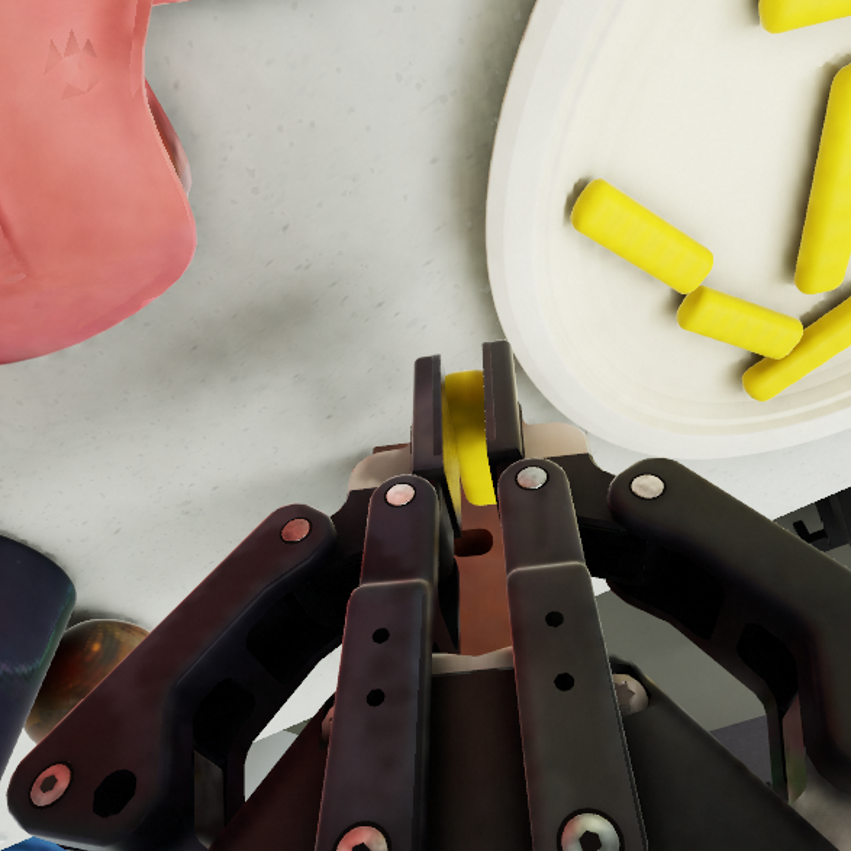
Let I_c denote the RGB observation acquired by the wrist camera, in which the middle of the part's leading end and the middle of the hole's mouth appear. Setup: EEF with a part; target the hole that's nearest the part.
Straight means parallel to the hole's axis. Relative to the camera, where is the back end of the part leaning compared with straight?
Toward the camera
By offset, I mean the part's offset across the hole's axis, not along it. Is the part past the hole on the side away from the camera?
Yes
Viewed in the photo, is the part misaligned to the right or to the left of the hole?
Right
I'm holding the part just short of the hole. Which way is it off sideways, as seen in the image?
Right.
